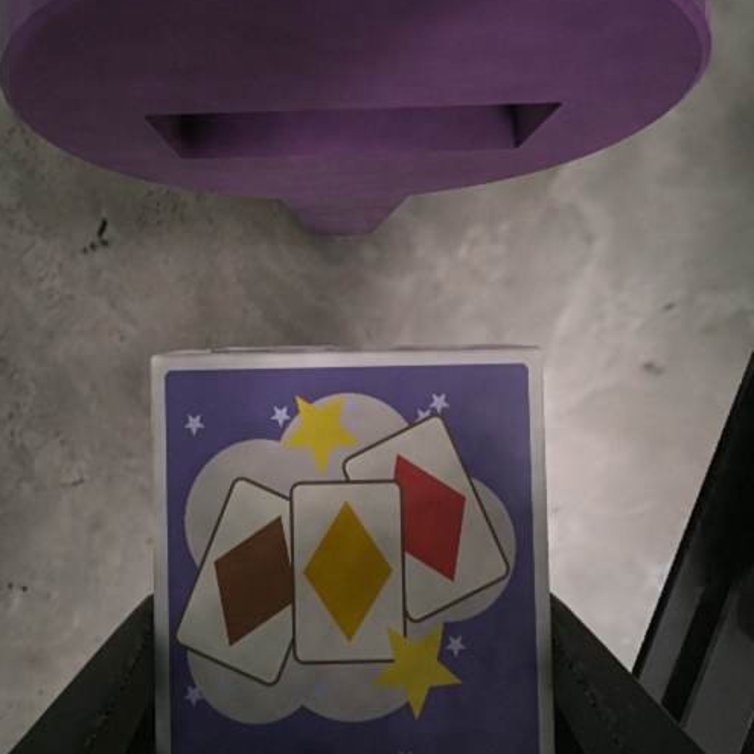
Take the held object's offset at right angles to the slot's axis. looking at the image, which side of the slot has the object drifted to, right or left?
left
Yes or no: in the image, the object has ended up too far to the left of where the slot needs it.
Yes
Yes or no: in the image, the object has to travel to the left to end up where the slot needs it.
No
